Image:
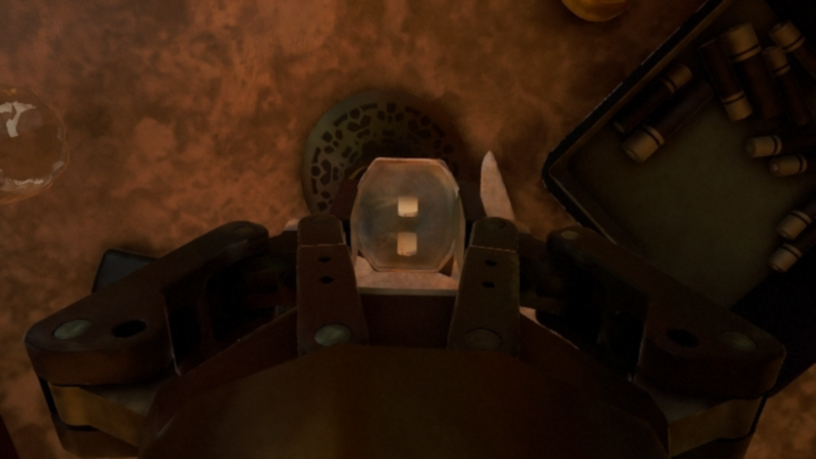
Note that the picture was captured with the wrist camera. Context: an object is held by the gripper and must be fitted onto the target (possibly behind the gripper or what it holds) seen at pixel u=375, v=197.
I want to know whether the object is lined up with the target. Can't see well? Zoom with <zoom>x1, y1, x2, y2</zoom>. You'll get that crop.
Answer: <zoom>270, 110, 540, 380</zoom>
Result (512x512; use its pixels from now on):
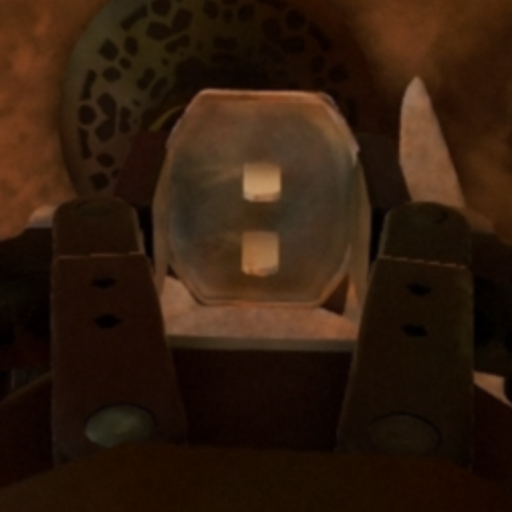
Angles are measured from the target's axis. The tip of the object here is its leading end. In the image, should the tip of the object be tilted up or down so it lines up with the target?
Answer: down
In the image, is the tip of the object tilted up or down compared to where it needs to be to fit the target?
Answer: up
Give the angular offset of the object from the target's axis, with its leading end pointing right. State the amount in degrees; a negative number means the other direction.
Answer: 0
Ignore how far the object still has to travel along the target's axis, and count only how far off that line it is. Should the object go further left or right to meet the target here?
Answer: left
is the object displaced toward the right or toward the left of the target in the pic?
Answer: toward the right
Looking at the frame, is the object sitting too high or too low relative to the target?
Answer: Too low
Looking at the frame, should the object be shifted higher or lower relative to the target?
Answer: Higher
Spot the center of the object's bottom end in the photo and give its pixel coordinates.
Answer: [261, 199]
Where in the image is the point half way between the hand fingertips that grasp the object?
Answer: [261, 181]
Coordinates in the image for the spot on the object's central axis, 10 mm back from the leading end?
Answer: [261, 217]
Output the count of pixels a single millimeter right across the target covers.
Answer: 4.8
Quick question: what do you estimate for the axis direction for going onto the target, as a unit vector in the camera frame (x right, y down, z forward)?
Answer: [0.00, -0.20, 0.98]
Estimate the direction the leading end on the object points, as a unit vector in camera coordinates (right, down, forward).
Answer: [0.00, -0.33, 0.95]
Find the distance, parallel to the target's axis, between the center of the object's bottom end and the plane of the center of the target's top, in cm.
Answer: Unclear when looking along the axis: about 2 to 4.2 cm. A look from the side would settle it.
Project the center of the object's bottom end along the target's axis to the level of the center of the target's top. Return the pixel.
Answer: [262, 175]
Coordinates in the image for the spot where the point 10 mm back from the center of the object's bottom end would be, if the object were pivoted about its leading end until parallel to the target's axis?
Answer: [261, 209]
